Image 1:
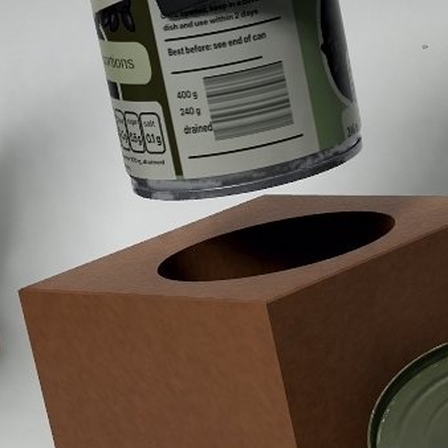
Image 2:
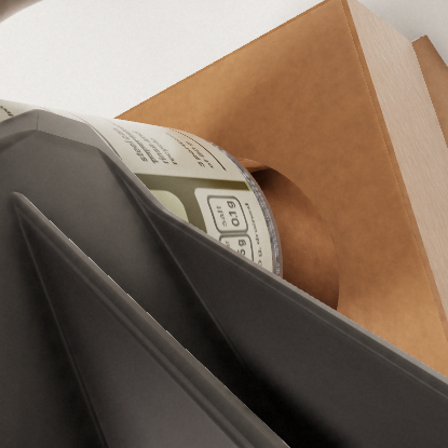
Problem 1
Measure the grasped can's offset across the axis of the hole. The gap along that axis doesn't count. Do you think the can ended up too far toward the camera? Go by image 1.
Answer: No
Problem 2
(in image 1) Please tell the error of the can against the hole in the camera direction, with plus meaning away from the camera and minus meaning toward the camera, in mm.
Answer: +4.2 mm
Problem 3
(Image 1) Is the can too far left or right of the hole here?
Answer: left
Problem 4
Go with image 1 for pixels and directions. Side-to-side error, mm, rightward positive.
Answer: -3.5 mm
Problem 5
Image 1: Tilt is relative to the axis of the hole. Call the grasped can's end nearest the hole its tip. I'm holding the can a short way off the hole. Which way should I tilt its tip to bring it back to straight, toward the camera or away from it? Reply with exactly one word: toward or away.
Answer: toward
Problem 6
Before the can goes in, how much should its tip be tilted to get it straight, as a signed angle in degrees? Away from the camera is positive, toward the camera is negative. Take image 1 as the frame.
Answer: -2°
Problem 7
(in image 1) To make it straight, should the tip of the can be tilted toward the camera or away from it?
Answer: The tip should be tilted 2° toward the camera.
